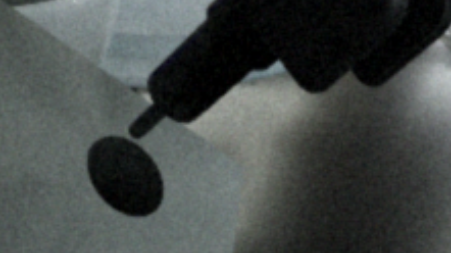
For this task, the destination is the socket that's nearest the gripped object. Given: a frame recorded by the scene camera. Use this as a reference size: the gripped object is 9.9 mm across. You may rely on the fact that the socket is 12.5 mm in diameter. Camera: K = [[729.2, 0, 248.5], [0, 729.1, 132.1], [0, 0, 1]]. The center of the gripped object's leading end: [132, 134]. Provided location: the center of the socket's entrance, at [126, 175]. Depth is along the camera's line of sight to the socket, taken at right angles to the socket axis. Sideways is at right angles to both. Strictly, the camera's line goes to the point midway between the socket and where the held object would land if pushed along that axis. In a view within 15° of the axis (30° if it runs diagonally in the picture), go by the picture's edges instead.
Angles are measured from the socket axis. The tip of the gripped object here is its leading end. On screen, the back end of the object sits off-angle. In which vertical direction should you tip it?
Down
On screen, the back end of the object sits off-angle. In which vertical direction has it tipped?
Up
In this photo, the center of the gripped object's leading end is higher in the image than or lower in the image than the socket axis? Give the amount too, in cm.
0.4 cm higher
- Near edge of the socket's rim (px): [101, 197]
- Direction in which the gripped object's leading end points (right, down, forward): [-0.64, 0.52, 0.57]
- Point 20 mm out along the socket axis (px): [221, 99]
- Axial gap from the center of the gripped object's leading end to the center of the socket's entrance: 0.6 cm
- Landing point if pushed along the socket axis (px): [107, 155]
